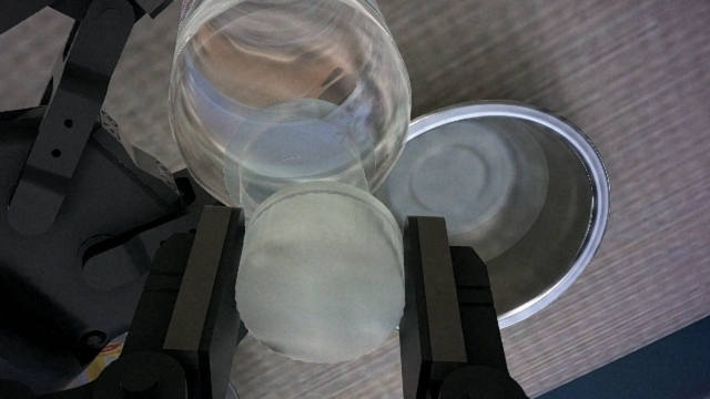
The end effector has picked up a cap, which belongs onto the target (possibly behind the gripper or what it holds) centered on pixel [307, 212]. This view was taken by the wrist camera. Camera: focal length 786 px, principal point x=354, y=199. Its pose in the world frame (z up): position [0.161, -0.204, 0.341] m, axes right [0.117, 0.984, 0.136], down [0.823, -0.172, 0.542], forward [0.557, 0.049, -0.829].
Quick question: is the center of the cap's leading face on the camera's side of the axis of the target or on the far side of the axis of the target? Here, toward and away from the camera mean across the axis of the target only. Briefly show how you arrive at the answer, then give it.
Leading end at x=323, y=249, target at x=307, y=212
Gap along the axis ≈ 3.5 mm
Pushed straight on, it lands at x=321, y=238
Its miss has a component of 28.1 px away from the camera
Scale that way ≈ 4.25 px/mm
Offset = 28.1 / 4.25 = 6.6 mm
Answer: far side
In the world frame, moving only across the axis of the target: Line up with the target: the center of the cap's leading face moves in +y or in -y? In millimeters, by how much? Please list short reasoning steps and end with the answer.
Move right ≈ -2.0 mm, along [0.01, 1.00, 0.00]
Move away from the camera ≈ -6.6 mm, along [1.00, -0.01, 0.00]
y: -2.0 × 1.0 + -6.6 × -0.01 = -1.9 mm
Answer: -y, 1.9 mm
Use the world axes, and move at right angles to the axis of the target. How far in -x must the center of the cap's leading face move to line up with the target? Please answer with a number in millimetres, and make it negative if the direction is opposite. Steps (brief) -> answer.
Move right ≈ -2.0 mm, along [0.01, 1.00, 0.00]
Move away from the camera ≈ -6.6 mm, along [1.00, -0.01, 0.00]
x: -2.0 × 0.01 + -6.6 × 1.0 = -6.6 mm
Answer: 6.6
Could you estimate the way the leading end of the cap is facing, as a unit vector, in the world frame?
[0.02, 0.15, -0.99]
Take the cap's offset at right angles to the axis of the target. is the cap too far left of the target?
no
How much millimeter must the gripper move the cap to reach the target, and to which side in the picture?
2.0 mm to the left
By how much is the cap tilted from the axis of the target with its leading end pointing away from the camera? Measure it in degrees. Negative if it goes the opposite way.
1
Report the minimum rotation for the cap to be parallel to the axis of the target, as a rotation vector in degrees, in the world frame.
[-9, 1, 0]
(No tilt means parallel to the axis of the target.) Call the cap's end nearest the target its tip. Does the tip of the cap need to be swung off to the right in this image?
No.
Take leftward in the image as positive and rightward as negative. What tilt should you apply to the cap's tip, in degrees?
9°
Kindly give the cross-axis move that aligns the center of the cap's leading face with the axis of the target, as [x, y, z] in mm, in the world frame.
[-6.6, -1.9, 0.0]
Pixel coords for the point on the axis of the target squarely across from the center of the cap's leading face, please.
x=308, y=222
